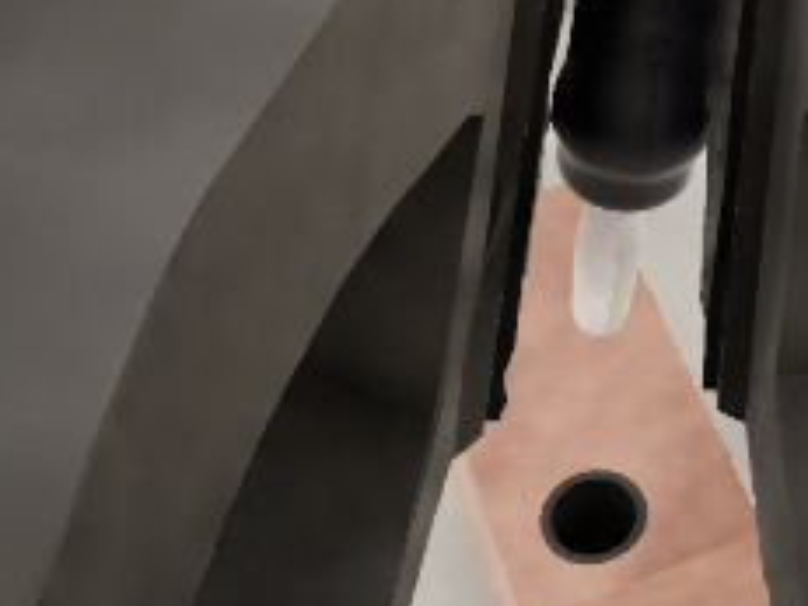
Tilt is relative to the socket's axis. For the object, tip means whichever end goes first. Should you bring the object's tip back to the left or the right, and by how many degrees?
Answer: The right, 9°
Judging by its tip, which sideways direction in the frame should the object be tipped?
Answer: Right
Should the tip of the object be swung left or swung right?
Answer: It should be swung right.
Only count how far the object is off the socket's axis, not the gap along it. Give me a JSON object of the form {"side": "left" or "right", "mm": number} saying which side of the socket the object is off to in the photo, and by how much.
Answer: {"side": "right", "mm": 2.5}
